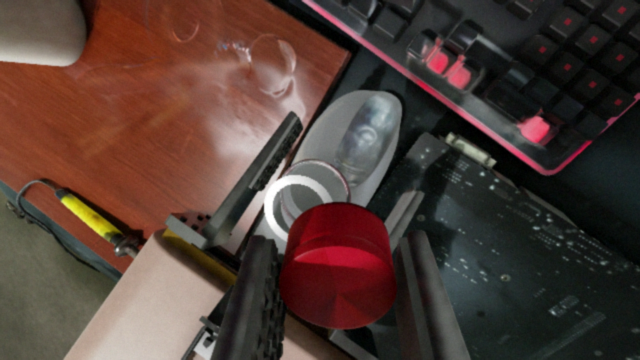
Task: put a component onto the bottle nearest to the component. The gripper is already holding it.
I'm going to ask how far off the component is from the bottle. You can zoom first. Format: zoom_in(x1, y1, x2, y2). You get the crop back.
zoom_in(220, 80, 500, 360)
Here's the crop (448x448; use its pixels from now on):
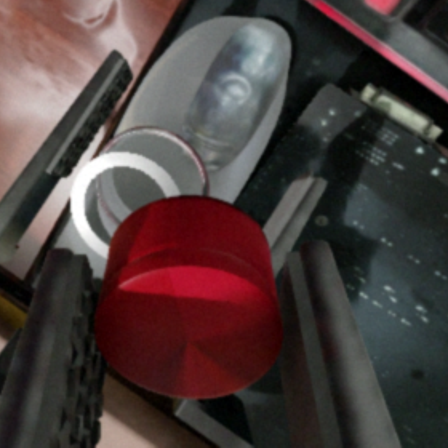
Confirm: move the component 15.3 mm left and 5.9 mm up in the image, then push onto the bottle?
Not yet. Swing the component's back end 12° left and 14° up in the image, pivoting on its leading end. Then make that move, and push it straight on.
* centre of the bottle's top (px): (125, 210)
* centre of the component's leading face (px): (189, 263)
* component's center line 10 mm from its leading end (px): (189, 303)
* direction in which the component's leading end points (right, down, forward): [0.06, -0.49, 0.87]
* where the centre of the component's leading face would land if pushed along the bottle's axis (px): (198, 245)
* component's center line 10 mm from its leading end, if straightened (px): (176, 290)
